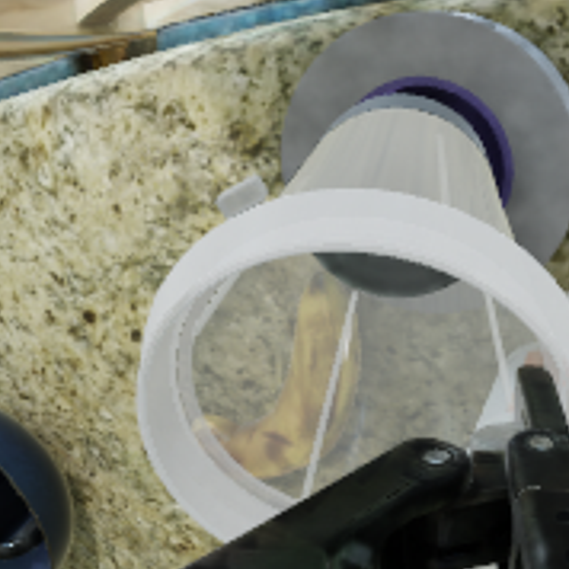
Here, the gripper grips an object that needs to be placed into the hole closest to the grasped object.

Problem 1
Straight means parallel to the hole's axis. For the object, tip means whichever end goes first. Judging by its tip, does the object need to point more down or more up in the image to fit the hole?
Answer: down
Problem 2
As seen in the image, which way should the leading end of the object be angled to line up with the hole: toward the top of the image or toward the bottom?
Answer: bottom
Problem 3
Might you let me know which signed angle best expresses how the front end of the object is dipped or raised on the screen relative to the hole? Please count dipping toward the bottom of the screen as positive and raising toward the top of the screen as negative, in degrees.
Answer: -8°
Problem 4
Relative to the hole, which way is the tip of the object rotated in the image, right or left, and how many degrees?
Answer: Left, 14 degrees
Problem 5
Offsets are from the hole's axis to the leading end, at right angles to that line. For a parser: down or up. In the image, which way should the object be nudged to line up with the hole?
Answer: down
